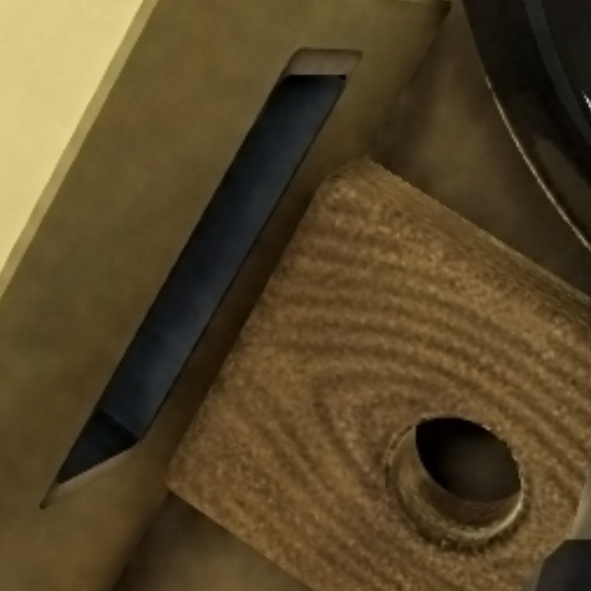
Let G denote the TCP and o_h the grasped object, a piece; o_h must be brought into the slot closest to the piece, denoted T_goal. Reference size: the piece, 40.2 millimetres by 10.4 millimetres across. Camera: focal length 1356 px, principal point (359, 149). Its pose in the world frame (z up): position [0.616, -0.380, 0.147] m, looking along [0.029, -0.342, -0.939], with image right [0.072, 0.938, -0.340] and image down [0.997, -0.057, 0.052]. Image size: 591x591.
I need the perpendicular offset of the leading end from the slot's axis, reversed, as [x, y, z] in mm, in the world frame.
[-3.6, 2.6, 10.3]
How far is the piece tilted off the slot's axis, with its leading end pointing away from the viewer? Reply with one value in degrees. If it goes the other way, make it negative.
-5
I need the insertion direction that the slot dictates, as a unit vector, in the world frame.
[-0.59, -0.81, 0.00]
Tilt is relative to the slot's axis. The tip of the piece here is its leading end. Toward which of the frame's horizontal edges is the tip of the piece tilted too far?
Toward the bottom edge
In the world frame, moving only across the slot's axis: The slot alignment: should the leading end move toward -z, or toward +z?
+z
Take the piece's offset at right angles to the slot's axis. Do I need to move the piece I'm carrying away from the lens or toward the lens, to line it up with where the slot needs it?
I need to move it toward the lens.
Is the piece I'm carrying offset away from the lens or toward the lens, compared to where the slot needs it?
It's offset away from the lens.
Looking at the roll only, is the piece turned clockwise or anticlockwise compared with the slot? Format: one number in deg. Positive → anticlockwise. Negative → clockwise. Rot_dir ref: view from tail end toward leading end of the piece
6
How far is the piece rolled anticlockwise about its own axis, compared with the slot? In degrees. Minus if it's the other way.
6
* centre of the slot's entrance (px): (204, 277)
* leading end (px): (256, 319)
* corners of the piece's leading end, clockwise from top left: (325, 170), (358, 149), (196, 445), (156, 484)
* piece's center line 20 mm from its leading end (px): (418, 425)
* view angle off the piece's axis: 81°
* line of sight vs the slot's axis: 73°
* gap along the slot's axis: 3.8 mm
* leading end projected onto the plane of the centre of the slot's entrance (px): (228, 298)
